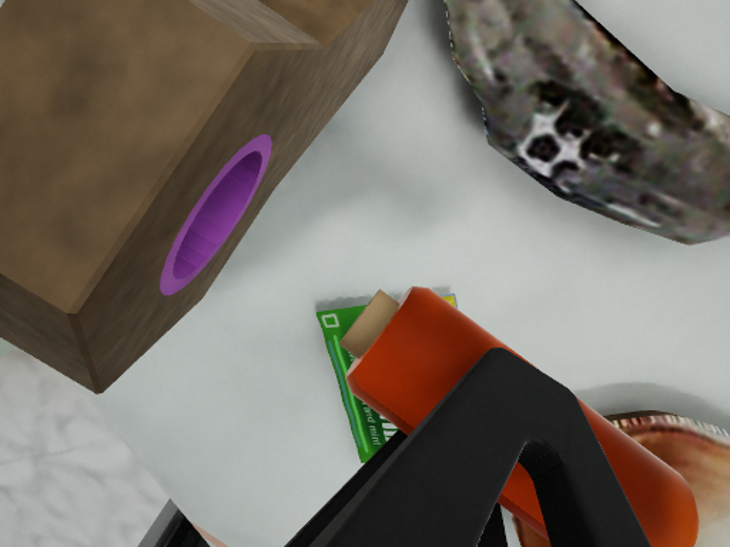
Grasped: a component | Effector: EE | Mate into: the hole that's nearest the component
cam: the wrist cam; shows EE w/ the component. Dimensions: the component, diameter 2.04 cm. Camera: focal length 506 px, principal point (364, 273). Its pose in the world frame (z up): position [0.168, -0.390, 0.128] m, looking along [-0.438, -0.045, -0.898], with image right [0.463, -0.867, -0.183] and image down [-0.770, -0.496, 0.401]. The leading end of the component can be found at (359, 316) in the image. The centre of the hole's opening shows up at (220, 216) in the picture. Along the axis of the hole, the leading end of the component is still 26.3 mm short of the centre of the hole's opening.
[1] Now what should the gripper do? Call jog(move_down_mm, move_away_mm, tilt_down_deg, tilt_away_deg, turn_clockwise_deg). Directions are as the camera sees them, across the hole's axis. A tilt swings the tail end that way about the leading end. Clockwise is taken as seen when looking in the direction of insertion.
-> jog(-1.6, -2.5, -4, 5, 0)

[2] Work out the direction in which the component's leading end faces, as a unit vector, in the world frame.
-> [0.08, 0.99, -0.11]

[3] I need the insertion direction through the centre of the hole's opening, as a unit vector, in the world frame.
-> [0.05, 1.00, 0.00]

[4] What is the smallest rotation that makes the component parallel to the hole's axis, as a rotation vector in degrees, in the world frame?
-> [6, 0, 1]

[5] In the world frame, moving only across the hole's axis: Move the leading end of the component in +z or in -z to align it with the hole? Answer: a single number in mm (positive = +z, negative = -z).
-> 1.4
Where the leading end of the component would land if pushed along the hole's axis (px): (217, 226)
